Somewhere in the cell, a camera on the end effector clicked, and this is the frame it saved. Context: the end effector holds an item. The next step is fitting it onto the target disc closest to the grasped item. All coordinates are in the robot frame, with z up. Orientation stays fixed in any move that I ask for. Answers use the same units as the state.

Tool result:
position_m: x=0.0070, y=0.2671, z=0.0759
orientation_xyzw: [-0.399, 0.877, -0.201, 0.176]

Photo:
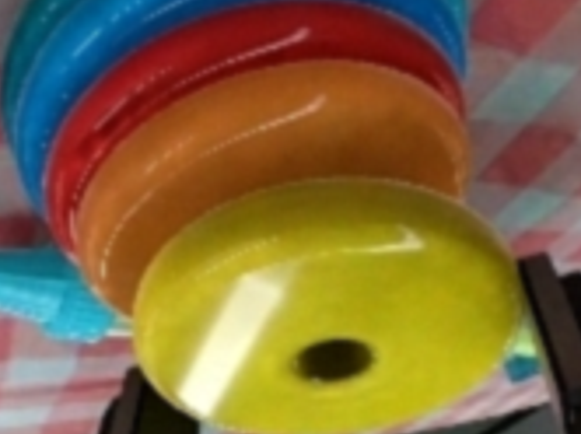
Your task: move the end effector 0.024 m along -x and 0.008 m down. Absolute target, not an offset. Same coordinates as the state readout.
x=-0.0170, y=0.2671, z=0.0679
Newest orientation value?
[-0.399, 0.877, -0.201, 0.176]
